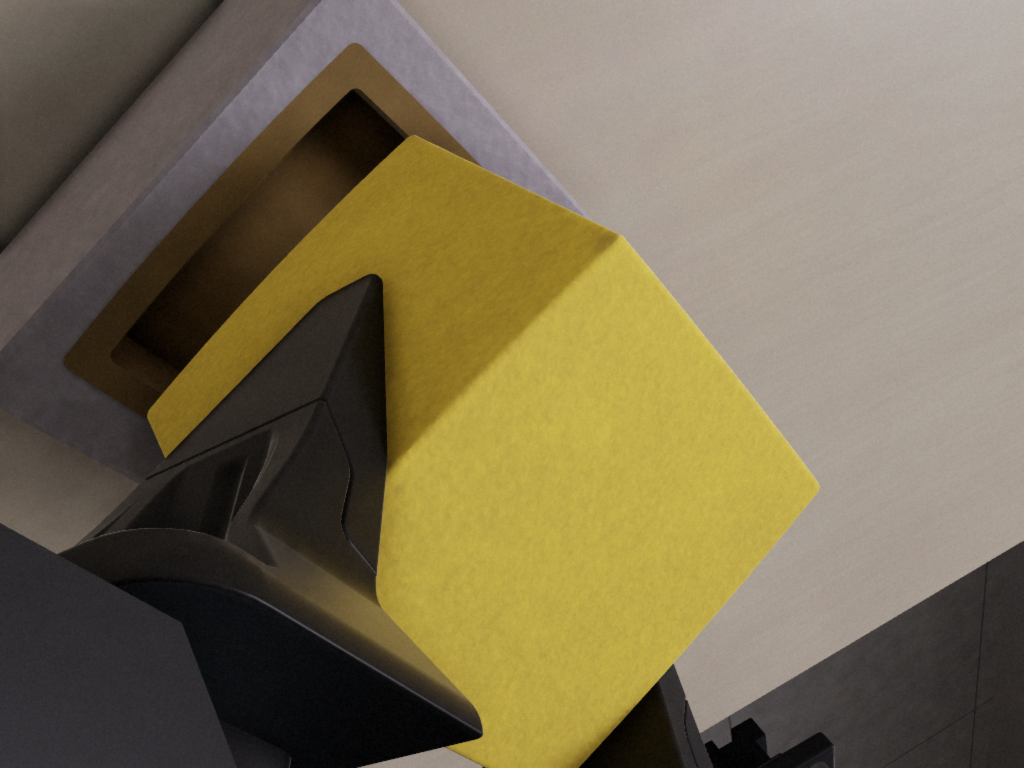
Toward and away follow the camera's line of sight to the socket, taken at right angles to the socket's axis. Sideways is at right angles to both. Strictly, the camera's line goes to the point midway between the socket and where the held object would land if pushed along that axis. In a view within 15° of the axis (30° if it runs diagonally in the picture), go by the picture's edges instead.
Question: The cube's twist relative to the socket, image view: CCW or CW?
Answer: CW
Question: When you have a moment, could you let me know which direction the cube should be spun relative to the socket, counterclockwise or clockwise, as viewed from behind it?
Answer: Counterclockwise
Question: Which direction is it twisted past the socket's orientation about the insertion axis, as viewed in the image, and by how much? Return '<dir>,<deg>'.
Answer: clockwise,3
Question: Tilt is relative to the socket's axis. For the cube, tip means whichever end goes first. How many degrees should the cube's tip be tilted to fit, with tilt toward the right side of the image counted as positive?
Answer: 5°
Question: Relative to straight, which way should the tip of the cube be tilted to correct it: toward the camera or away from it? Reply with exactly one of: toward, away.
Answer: toward
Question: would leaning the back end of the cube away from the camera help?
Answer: yes
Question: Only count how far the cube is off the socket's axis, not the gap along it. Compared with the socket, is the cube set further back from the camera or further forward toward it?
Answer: Further back
